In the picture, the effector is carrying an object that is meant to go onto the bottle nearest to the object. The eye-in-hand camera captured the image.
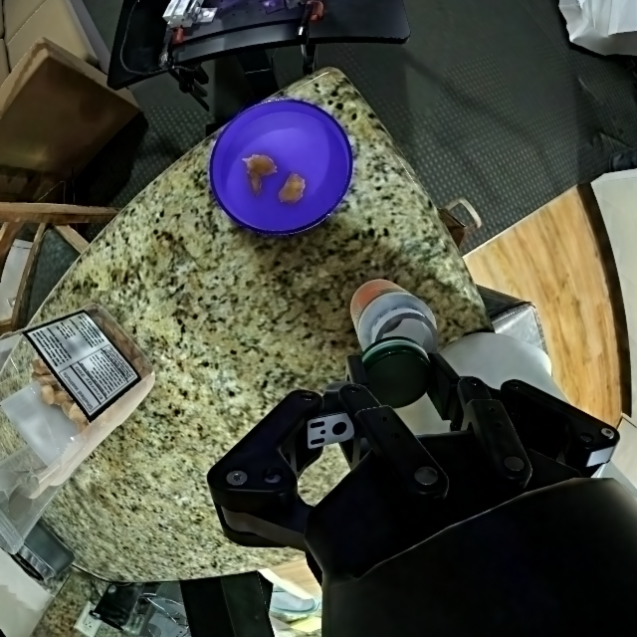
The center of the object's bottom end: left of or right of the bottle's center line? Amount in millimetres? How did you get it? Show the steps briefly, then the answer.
Leading end at (392, 366), bottle at (407, 345)
Gap along the axis ≈ 6.8 mm
Pushed straight on, it lands at (390, 362)
Its miss has a component of 15.7 px left
Scale that way ≈ 1.71 px/mm
Offset = 15.7 / 1.71 = 9.2 mm
Final answer: left, 9.2 mm
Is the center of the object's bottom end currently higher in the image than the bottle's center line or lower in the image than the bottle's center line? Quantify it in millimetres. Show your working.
Leading end at (392, 366), bottle at (407, 345)
Gap along the axis ≈ 6.8 mm
Pushed straight on, it lands at (390, 362)
Its miss has a component of 16.9 px down in the image
Scale that way ≈ 1.66 px/mm
Offset = 16.9 / 1.66 = 10.2 mm
Final answer: lower, 10.2 mm
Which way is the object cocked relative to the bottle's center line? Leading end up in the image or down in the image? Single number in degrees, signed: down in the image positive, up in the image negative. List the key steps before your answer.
Leading end at (392, 366)
10 mm back along its center line: (395, 378)
If it were straight, that would be at (396, 374)
The difference has a component of 4.1 px down in the image
At about 1.75 px/mm, that's 4.1 / 1.75 = 2.3 mm
Its tail end leans asin(2.3 / 10) = 13° that way, so its leading end points up in the image
Final answer: -13
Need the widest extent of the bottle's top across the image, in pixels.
66 px
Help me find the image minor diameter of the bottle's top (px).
60 px
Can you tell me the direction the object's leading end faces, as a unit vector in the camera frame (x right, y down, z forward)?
[0.02, -0.46, 0.89]
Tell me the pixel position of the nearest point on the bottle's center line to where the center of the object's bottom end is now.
(410, 349)
